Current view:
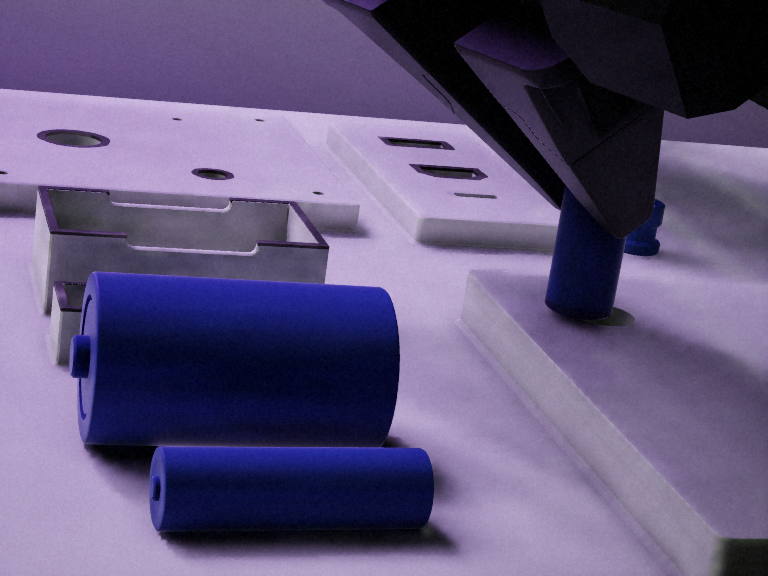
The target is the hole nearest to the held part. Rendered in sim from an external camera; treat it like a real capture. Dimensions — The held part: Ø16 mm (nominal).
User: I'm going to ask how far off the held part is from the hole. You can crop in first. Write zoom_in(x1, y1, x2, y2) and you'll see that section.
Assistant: zoom_in(500, 190, 700, 390)
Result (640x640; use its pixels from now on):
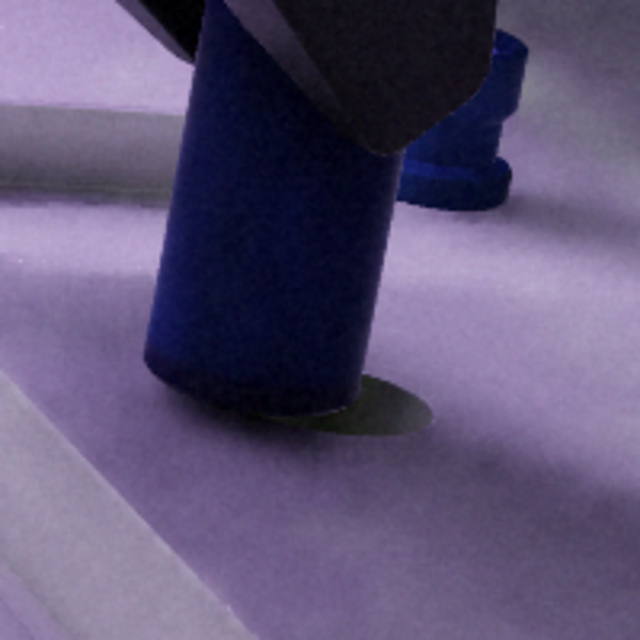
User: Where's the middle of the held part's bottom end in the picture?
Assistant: (249, 380)
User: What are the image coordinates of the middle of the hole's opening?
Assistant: (320, 396)
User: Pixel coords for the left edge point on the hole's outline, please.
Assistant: (208, 376)
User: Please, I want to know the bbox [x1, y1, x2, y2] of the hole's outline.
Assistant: [209, 358, 433, 434]
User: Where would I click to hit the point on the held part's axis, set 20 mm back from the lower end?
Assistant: (297, 121)
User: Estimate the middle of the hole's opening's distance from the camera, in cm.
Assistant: 42.4 cm
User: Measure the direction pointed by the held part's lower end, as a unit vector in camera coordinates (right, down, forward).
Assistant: [-0.14, 0.94, 0.30]
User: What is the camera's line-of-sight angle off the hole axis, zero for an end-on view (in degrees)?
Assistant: 73.1°
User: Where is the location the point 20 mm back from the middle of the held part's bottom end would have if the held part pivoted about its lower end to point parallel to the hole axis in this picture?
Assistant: (295, 121)
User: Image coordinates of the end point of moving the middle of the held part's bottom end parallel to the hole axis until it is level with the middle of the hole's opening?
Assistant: (246, 401)
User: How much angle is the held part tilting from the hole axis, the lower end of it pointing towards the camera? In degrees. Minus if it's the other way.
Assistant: -0.4
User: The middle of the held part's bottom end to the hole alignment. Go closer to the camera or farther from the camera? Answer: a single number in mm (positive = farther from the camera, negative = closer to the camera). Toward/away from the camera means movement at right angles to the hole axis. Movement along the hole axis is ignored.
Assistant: 4.5
